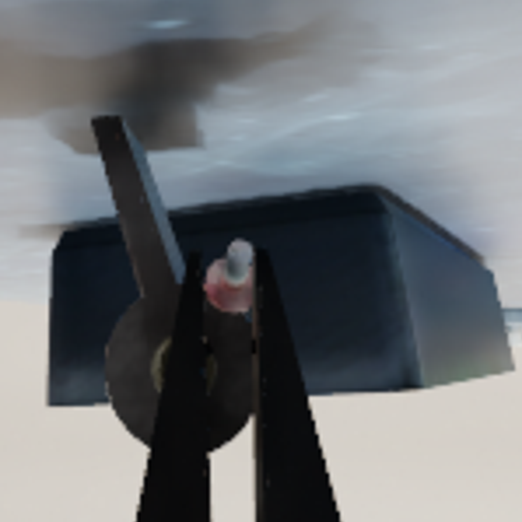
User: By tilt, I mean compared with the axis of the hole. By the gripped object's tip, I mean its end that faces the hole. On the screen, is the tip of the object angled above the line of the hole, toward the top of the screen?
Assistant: No
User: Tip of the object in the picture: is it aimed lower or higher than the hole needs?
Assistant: lower
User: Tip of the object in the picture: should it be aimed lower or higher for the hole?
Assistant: higher
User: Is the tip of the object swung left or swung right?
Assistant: It's swung left.
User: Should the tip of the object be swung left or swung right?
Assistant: It should be swung right.
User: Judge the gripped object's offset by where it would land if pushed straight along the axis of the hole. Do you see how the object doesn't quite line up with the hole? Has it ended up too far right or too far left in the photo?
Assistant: It's ended up too far right.
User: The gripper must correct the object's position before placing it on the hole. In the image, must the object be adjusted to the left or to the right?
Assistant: To the left
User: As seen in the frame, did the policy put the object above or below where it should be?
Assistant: Above
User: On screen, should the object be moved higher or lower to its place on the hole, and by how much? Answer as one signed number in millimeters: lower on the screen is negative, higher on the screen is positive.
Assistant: -8 mm
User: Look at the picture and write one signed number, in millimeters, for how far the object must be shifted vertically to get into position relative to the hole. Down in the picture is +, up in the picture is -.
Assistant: +8 mm
